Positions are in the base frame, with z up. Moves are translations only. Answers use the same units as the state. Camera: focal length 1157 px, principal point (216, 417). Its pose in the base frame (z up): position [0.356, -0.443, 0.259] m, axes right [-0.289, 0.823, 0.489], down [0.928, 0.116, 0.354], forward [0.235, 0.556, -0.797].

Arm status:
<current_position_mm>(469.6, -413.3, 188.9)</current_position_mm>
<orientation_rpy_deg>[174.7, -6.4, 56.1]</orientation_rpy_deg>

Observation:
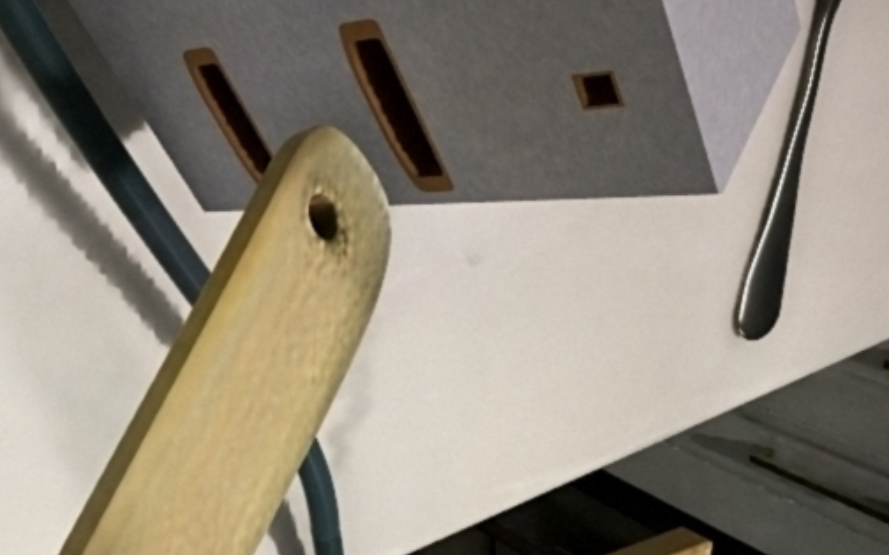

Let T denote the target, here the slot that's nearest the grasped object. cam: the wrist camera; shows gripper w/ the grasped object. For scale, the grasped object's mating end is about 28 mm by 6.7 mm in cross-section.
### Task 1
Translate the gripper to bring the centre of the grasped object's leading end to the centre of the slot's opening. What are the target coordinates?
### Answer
(459.2, -405.5, 184.7)
